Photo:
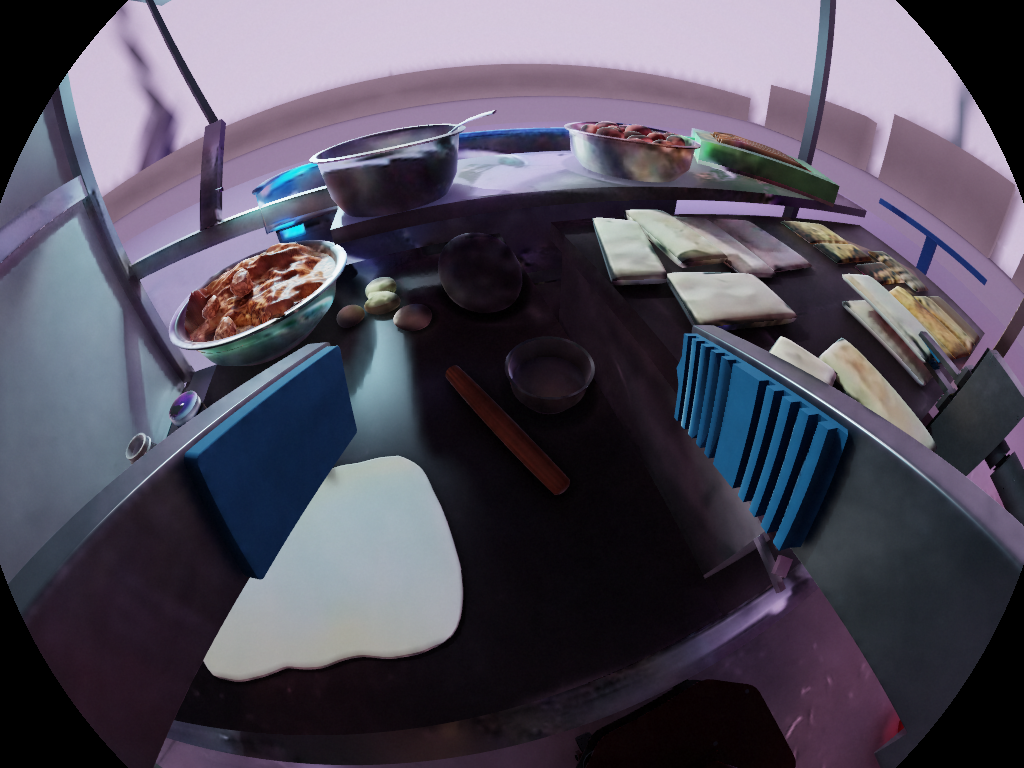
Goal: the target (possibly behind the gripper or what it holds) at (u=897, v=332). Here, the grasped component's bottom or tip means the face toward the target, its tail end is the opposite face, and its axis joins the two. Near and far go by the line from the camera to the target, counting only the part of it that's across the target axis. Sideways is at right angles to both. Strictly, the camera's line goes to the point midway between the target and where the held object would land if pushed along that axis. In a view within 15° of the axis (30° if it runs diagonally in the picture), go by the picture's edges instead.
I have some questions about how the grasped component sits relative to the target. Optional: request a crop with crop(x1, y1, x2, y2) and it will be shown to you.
crop(800, 250, 990, 440)
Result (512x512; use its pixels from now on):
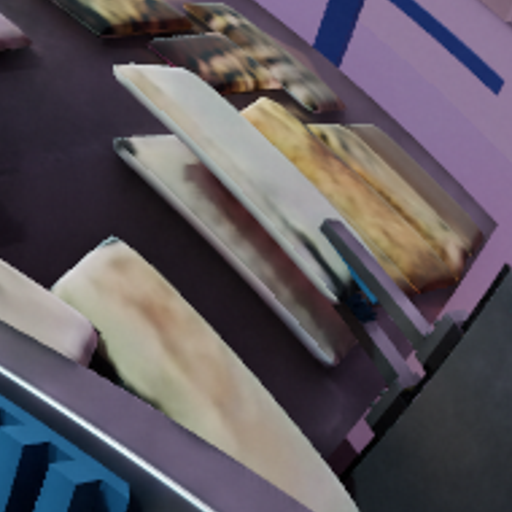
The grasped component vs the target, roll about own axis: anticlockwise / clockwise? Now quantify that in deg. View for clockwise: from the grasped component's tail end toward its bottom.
6° clockwise
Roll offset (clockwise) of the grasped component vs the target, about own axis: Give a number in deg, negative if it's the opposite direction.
6
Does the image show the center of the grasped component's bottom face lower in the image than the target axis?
no
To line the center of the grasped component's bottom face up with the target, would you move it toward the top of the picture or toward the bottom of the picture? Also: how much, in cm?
1.81 cm down
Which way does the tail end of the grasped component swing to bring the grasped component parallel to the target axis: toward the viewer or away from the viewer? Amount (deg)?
1° toward
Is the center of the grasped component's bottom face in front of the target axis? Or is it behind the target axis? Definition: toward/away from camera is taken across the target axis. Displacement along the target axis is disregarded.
in front
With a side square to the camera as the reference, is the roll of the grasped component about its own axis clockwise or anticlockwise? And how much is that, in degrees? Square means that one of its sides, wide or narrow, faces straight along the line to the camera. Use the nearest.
18° clockwise
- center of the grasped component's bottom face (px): x=250, y=179
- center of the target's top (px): x=261, y=222
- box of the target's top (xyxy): [152, 143, 358, 323]
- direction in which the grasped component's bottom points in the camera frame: [0.01, 0.68, 0.73]
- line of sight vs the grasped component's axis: 74°
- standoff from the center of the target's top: 2.28 cm
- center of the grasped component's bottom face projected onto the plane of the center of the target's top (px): x=230, y=214
